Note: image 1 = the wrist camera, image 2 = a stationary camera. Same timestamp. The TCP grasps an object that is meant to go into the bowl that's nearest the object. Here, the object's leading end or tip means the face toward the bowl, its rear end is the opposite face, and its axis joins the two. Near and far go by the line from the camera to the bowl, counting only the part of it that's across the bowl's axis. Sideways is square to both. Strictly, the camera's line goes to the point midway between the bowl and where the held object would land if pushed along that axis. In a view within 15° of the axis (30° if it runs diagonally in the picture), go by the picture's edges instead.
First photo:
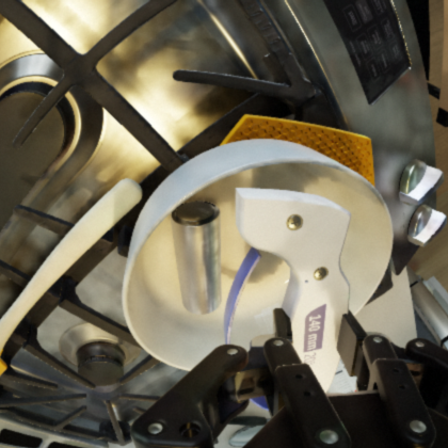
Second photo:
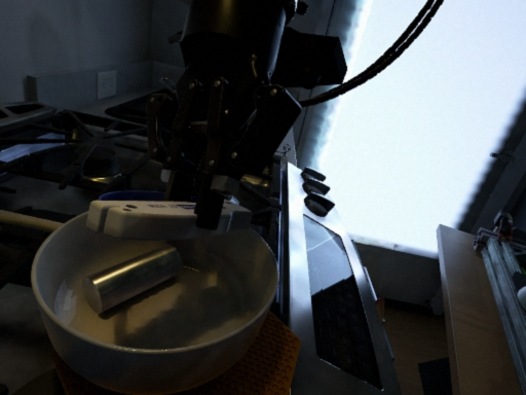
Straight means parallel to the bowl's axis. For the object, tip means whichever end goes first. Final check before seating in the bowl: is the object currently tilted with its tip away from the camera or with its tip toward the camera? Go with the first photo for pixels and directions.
It is tilted with its tip 17.7° away from the camera.
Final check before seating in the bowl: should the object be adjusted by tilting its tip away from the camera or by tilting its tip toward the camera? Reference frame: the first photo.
It should be adjusted by tilting its tip 17.7° toward the camera.
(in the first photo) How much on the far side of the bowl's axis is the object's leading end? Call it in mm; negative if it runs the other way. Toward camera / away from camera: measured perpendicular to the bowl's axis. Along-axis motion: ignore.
-8.6
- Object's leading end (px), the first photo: (281, 316)
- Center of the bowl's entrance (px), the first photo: (272, 294)
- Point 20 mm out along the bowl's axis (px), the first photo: (283, 319)
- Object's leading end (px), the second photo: (175, 223)
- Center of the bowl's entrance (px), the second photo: (168, 254)
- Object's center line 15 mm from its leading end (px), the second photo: (180, 205)
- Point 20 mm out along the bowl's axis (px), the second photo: (170, 232)
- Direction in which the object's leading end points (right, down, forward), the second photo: [-0.26, 0.96, 0.13]
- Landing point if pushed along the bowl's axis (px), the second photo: (173, 248)
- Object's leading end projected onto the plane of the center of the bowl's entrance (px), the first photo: (267, 287)
